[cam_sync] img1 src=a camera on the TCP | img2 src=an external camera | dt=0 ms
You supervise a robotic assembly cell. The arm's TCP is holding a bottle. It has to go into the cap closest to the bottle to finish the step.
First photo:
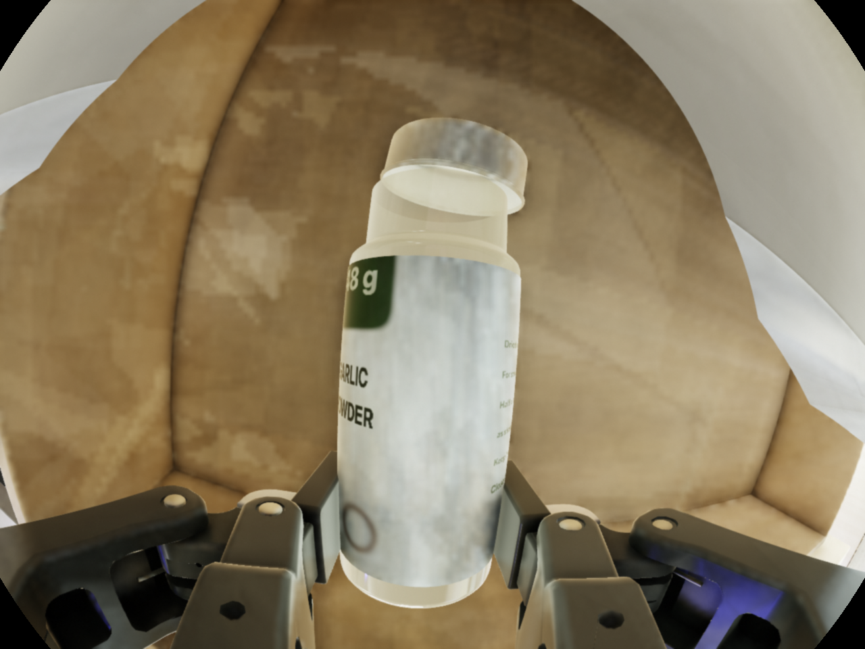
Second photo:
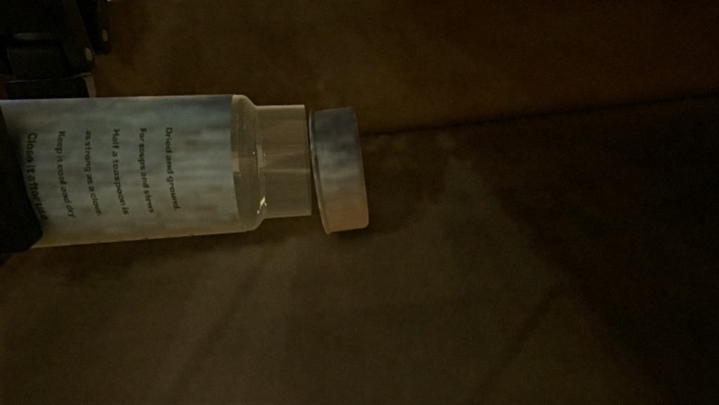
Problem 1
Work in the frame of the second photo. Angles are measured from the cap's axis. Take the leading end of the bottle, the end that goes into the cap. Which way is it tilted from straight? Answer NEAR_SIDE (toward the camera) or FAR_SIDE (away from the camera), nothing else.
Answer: FAR_SIDE
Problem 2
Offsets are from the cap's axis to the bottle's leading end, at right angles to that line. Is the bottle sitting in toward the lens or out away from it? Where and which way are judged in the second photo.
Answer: out
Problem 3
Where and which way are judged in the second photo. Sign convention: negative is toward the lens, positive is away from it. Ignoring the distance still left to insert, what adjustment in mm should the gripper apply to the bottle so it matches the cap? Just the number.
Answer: -1.6
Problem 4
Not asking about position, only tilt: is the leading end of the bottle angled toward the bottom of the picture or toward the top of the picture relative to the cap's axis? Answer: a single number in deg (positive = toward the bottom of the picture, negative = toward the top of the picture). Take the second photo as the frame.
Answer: 4
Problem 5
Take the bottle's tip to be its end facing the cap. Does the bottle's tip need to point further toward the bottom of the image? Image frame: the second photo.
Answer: No
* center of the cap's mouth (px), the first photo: (451, 193)
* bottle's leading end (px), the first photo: (439, 200)
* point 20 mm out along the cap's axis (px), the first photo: (438, 262)
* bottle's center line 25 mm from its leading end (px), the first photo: (433, 292)
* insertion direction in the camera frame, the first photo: [0.19, -0.98, -0.06]
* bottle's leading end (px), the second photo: (307, 160)
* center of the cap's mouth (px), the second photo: (320, 172)
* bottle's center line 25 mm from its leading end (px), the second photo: (228, 164)
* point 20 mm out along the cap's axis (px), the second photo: (259, 180)
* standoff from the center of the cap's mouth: 0.0038 m
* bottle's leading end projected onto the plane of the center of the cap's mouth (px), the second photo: (318, 159)
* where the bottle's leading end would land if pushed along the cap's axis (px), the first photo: (442, 186)
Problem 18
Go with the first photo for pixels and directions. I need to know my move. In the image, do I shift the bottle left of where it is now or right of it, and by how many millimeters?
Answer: Right of it, 2.8 mm
